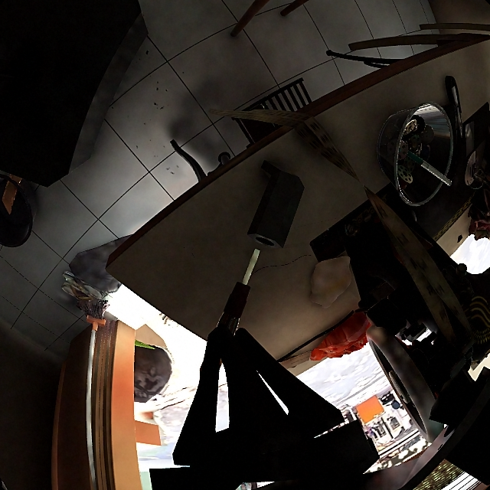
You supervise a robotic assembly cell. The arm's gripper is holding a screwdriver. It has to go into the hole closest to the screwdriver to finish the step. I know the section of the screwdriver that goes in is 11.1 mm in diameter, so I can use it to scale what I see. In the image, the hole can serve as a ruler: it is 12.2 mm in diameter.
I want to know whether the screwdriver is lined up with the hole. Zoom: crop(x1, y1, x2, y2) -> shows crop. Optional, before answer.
crop(210, 200, 320, 310)
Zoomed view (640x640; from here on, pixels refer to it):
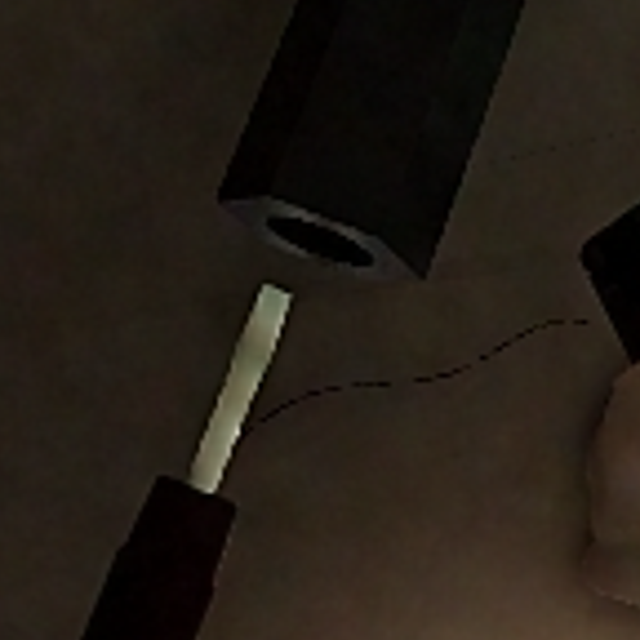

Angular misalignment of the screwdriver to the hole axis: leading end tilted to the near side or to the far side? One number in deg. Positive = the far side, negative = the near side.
-4

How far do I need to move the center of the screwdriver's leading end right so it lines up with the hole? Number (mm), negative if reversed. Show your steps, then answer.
Leading end at (278, 289), hole at (319, 241)
Gap along the axis ≈ 6.0 mm
Pushed straight in, it lands at (299, 237)
Its miss has a component of 20.0 px left
Scale that way ≈ 9.64 px/mm
Offset = 20.0 / 9.64 = 2.1 mm
Answer: 2.1
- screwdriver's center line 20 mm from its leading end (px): (207, 470)
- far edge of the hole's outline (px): (313, 253)
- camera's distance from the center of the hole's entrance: 14.2 cm
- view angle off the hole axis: 77°
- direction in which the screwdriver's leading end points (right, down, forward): [0.37, -0.92, 0.12]
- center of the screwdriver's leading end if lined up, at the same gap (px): (298, 294)
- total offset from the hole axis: 2.7 mm
